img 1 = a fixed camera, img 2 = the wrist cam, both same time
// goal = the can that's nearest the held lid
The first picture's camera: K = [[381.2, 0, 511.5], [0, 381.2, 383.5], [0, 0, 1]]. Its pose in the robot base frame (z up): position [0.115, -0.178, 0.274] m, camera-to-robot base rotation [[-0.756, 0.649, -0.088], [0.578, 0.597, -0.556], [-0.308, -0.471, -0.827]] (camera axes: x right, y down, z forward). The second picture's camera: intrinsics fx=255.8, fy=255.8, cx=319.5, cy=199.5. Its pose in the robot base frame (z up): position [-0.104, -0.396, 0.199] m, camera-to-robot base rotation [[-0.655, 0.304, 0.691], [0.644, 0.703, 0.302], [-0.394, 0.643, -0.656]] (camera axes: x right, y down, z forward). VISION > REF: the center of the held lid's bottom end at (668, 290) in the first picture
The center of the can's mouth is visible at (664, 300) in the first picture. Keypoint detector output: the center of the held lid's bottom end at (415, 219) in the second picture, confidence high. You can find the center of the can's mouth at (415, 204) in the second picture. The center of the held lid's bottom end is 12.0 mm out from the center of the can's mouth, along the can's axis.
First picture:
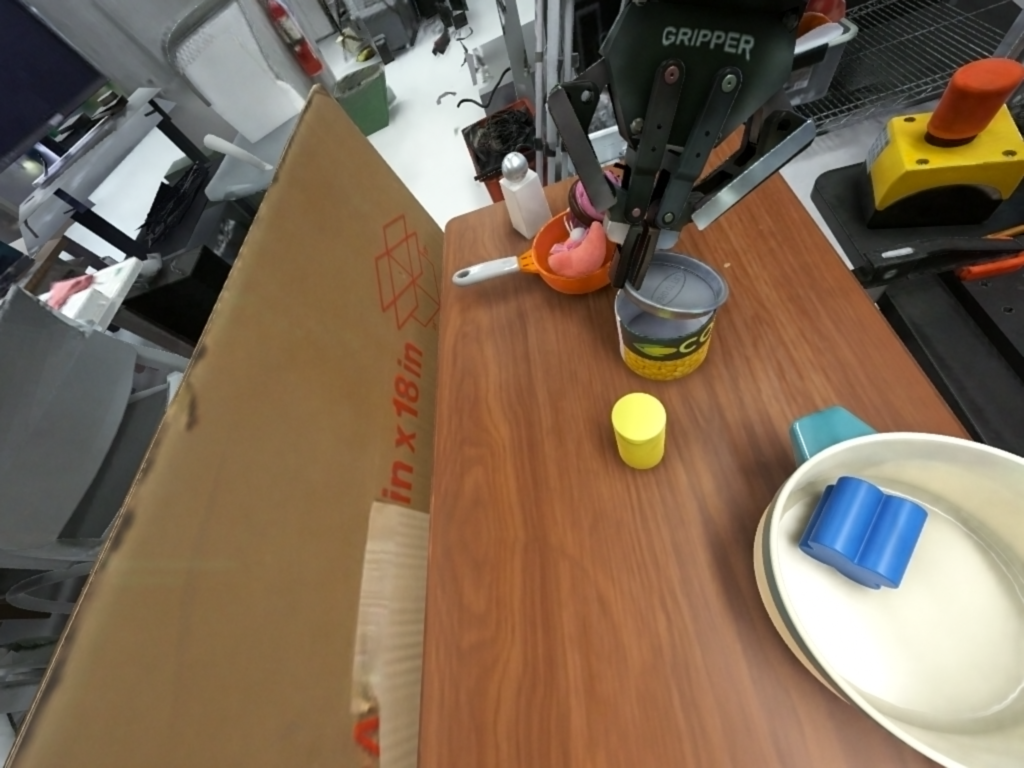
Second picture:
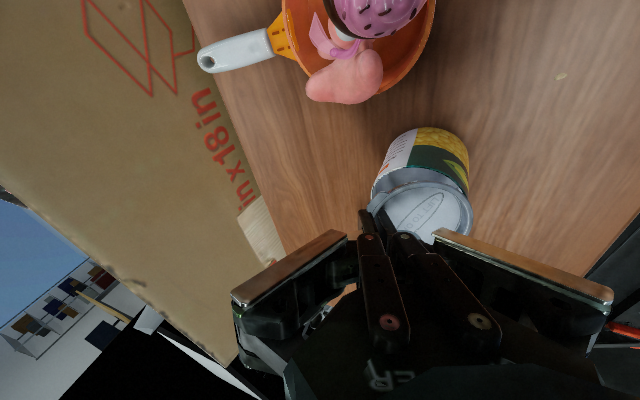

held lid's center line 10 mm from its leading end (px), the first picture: (673, 277)
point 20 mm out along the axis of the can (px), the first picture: (665, 279)
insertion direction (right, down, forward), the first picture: [0.31, 0.47, 0.83]
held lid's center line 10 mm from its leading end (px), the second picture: (418, 228)
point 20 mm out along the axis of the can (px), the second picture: (411, 224)
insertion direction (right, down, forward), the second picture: [0.39, -0.64, 0.66]
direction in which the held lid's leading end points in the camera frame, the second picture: [0.08, -0.50, 0.86]
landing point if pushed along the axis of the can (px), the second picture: (417, 207)
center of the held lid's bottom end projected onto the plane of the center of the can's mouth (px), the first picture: (667, 302)
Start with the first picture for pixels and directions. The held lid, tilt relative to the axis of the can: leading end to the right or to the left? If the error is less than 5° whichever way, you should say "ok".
left
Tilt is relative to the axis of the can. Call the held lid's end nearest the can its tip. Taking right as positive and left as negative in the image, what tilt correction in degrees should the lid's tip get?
16°
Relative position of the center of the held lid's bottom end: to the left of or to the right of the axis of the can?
right
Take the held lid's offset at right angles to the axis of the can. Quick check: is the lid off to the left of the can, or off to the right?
It's off to the right.
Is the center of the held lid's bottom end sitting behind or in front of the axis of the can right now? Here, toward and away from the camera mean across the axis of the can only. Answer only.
in front
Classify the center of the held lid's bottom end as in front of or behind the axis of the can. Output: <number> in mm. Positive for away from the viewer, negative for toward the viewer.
-2.6
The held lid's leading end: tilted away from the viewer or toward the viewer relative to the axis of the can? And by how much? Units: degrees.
toward, 17°
